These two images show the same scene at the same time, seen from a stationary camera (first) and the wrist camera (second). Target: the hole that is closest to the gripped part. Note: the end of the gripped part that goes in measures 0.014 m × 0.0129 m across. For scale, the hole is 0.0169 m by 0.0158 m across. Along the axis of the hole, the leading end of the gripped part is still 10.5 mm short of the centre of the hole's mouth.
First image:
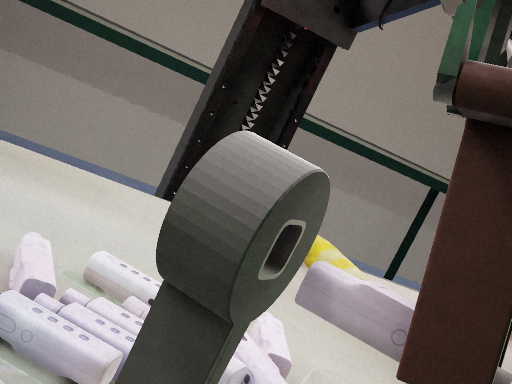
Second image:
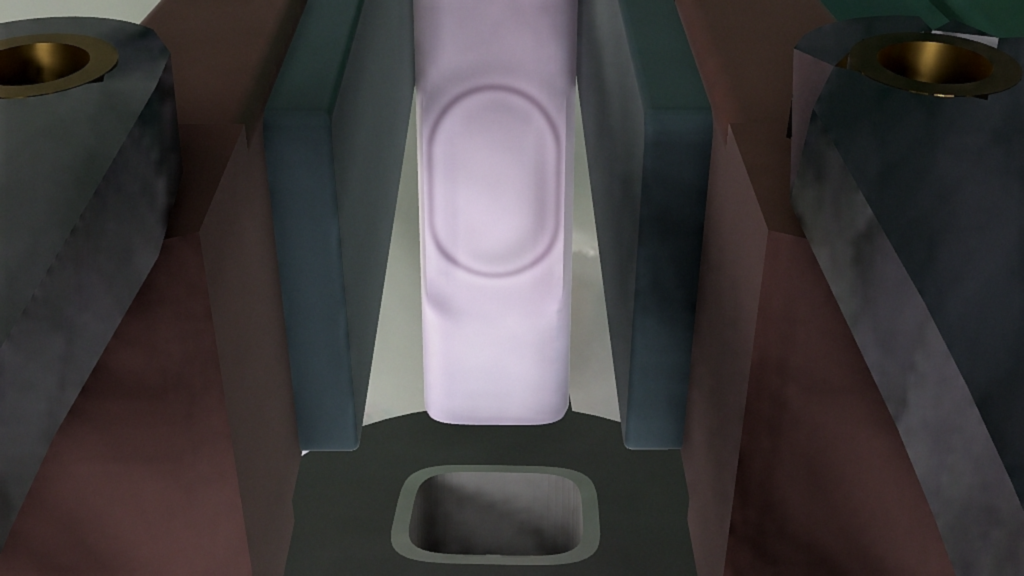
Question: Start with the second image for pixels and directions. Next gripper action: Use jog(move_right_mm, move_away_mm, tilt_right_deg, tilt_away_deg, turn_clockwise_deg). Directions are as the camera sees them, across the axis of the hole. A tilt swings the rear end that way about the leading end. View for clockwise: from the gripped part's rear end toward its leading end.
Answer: jog(0.0, -3.8, 0, 2, 1)
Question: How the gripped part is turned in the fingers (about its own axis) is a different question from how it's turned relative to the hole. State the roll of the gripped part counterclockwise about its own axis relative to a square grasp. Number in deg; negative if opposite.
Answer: -1
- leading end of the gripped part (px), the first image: (308, 280)
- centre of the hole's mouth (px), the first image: (282, 249)
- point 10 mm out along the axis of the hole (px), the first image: (313, 267)
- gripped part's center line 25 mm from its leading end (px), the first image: (390, 326)
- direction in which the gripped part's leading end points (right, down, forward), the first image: [-0.82, -0.43, 0.37]
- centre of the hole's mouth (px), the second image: (497, 511)
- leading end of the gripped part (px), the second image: (497, 399)
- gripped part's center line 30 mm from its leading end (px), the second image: (496, 102)
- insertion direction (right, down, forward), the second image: [0.00, 0.94, 0.35]
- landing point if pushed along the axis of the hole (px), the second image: (497, 492)
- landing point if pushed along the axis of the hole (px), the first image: (276, 261)
